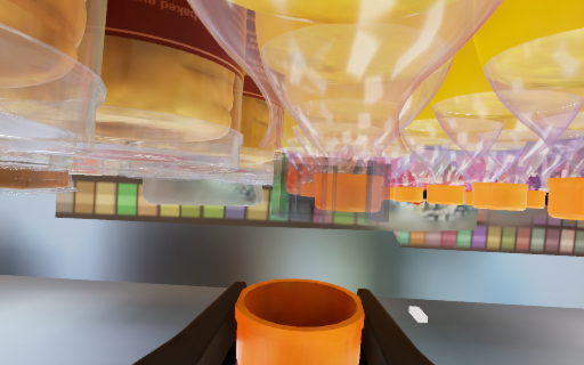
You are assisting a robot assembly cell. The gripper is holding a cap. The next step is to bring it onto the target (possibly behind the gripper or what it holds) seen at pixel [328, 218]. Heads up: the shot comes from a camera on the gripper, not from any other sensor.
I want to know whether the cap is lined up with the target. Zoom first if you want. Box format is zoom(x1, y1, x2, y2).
zoom(190, 95, 460, 365)
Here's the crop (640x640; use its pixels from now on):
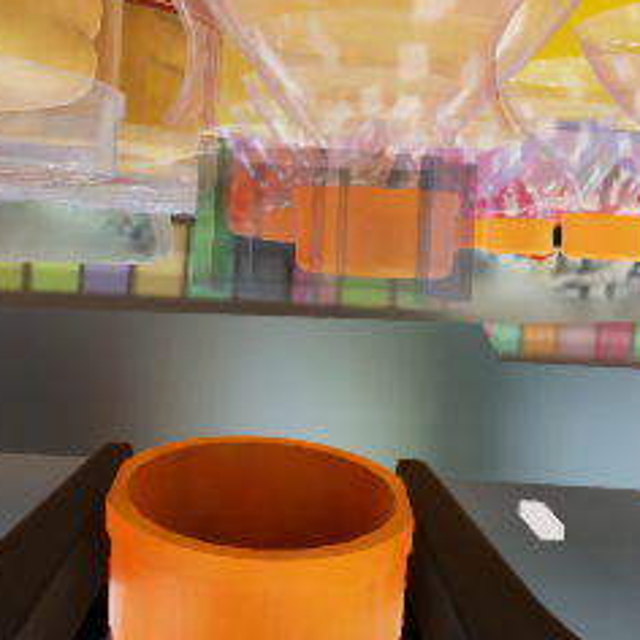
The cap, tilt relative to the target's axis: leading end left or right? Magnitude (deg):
right, 0.2°
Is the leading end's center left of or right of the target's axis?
left
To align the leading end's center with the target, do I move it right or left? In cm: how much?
right, 0.57 cm
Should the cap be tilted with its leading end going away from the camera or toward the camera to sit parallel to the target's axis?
away
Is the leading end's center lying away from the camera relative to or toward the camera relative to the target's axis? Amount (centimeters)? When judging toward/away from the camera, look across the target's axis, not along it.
Unclear from this view: somewhere between 0.30 cm toward and 1.30 cm away. I'd look again from closer, or from another side.
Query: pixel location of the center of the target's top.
[328, 293]
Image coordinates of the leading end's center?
[260, 488]
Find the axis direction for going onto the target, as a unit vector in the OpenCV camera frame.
[0.05, -1.00, 0.02]
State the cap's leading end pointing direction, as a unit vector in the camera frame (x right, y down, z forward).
[0.05, -0.99, -0.11]
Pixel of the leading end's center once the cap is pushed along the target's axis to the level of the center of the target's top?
[270, 285]
